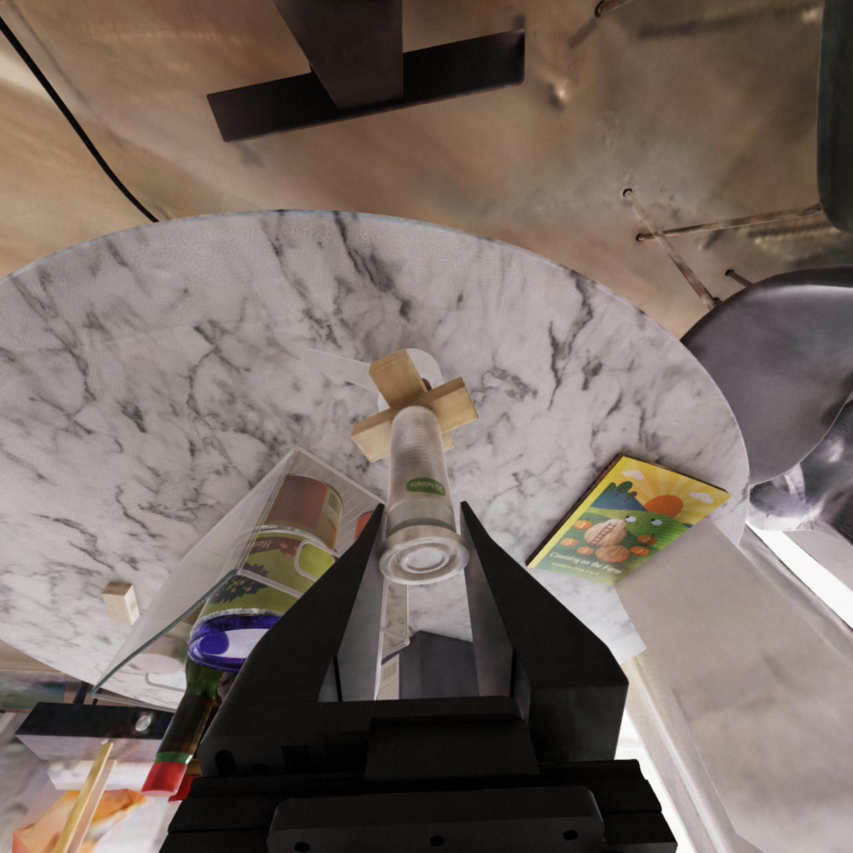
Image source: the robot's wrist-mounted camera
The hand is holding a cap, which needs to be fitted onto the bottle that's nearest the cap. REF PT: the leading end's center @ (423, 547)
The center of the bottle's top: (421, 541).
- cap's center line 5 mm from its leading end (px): (423, 559)
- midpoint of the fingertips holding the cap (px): (425, 514)
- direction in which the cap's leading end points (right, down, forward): [-0.03, -0.60, 0.80]
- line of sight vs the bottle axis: 54°
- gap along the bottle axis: 0.11 cm
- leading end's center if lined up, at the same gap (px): (421, 543)
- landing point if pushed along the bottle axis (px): (423, 544)
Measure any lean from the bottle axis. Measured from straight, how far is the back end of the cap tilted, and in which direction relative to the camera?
3°, away from the camera
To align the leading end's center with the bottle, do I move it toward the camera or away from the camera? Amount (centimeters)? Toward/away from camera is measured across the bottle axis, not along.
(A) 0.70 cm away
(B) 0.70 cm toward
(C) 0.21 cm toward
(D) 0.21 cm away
C
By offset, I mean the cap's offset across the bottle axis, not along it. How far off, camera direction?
2.1 mm too far from the camera.
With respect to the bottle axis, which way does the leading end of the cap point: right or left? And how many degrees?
right, 2°
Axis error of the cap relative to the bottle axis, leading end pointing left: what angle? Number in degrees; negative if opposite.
-2
